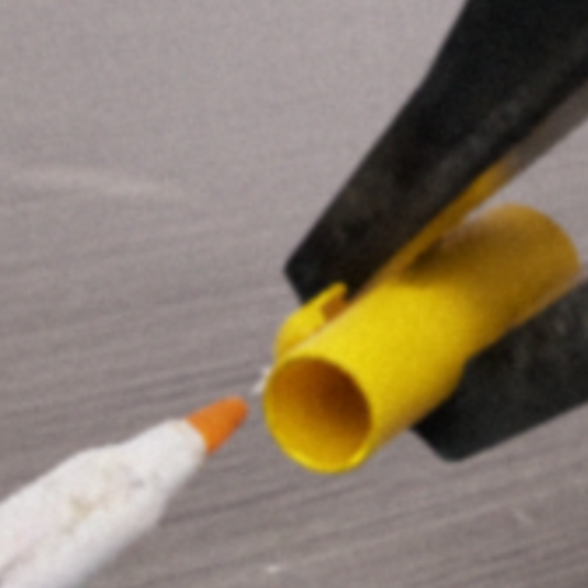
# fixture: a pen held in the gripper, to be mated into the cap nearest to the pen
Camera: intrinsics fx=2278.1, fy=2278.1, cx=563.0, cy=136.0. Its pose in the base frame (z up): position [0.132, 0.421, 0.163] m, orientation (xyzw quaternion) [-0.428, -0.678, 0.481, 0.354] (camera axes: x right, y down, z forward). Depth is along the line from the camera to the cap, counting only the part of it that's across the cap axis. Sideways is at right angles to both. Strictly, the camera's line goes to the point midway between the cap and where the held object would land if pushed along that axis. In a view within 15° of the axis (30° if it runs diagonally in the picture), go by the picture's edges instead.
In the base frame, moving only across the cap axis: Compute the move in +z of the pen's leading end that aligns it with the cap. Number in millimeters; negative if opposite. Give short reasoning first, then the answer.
Move down in the image ≈ 4.1 mm, along [-0.01, 0.69, -0.72]
Move away from the camera ≈ 0.8 mm, along [-0.01, -0.72, -0.69]
z: 4.1 × -0.72 + 0.8 × -0.69 = -3.5 mm
Answer: -3.5
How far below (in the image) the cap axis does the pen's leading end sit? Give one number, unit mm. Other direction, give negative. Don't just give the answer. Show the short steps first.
Leading end at [242, 404], cap at [318, 413]
Gap along the axis ≈ 8.5 mm
Pushed straight in, it lands at [295, 367]
Its miss has a component of 51.1 px up in the image
Scale that way ≈ 12.35 px/mm
Offset = 51.1 / 12.35 = 4.1 mm
Answer: -4.1
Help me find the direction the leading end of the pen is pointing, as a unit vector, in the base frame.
[-0.99, 0.10, 0.11]
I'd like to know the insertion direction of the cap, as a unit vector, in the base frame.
[-1.00, 0.00, 0.02]
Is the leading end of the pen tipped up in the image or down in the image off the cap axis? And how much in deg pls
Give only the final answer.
0 degrees
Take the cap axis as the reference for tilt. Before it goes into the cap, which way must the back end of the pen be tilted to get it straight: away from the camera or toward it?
The back end must be tilted 8° toward the camera.
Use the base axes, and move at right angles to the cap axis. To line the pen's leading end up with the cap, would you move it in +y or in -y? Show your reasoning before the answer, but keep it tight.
Move down in the image ≈ 4.1 mm, along [-0.01, 0.69, -0.72]
Move away from the camera ≈ 0.8 mm, along [-0.01, -0.72, -0.69]
y: 4.1 × 0.69 + 0.8 × -0.72 = 2.3 mm
Answer: +y
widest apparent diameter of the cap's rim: 112 px
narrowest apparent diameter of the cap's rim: 91 px
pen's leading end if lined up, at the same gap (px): [266, 453]
